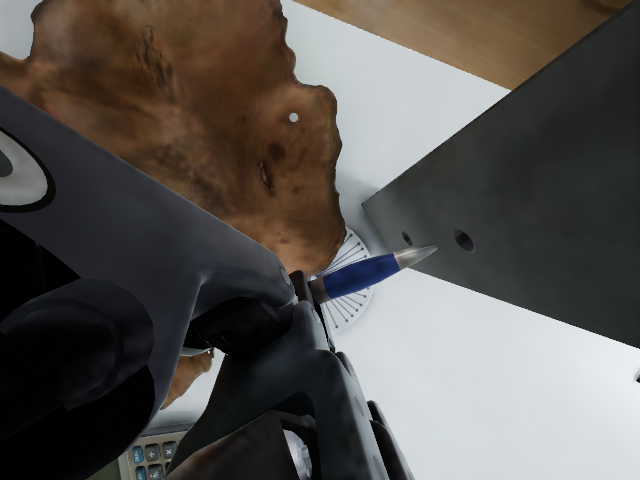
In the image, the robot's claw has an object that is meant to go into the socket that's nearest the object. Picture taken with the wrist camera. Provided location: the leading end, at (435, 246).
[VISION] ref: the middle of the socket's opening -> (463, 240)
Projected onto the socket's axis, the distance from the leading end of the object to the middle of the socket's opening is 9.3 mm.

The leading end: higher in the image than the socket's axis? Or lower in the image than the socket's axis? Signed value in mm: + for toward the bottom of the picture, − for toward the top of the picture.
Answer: -3.1

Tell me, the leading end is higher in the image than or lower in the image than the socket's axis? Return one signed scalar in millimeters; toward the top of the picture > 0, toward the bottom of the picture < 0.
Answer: 3.1

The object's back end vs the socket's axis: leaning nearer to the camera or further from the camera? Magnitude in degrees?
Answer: Further, 15°

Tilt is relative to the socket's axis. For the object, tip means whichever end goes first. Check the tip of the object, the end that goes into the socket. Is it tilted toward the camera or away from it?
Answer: Toward the camera

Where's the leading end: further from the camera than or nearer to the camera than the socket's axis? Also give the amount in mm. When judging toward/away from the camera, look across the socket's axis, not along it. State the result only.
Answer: Further, 0.3 mm

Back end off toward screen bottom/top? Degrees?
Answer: Toward screen top, 10°

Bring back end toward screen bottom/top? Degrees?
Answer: Toward screen bottom, 10°
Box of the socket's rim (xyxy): [453, 229, 473, 251]
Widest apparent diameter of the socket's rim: 27 px
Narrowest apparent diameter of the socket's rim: 13 px
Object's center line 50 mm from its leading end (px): (318, 291)
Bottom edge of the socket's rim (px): (471, 251)
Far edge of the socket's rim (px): (457, 243)
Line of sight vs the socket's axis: 63°
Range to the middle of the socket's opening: 10.1 cm
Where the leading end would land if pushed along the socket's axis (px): (457, 233)
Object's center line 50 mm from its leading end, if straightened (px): (319, 313)
